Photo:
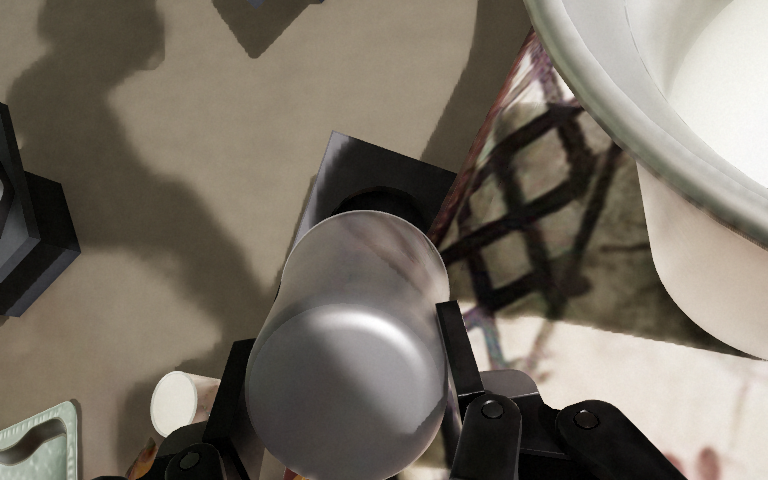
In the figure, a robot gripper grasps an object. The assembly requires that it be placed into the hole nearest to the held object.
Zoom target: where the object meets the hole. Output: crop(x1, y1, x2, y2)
crop(250, 120, 560, 430)
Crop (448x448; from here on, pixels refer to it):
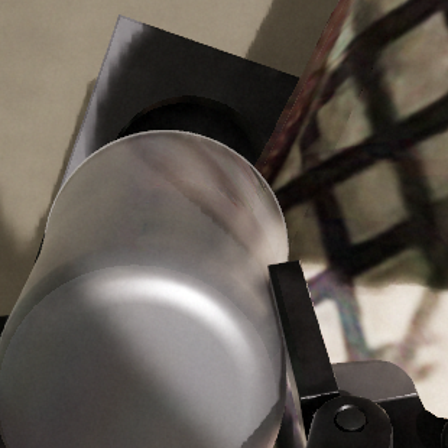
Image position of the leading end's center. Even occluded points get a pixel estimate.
(166, 251)
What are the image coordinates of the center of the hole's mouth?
(189, 179)
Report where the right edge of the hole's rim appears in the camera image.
(272, 179)
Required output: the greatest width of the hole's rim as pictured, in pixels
168
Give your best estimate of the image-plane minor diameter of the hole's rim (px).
166
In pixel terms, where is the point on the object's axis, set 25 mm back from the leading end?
(161, 272)
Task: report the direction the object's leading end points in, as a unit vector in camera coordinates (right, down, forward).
[0.01, -0.14, 0.99]
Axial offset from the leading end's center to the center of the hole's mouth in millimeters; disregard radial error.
Can't tell exactly when looking along the axis: about 97 to 133 mm. A side view would settle it.
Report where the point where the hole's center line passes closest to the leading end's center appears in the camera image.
(216, 180)
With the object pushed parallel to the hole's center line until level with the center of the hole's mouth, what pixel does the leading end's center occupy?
(154, 227)
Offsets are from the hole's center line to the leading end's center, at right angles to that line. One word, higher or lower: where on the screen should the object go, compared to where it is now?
higher
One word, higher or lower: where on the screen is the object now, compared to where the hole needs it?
lower
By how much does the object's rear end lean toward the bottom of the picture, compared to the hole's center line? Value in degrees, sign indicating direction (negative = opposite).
8
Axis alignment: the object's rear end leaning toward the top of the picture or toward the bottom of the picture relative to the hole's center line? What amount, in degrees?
8° down
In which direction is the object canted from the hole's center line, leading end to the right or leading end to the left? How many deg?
5° right
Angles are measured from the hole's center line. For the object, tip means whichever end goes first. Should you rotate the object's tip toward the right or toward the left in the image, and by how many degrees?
Toward the left, 5°
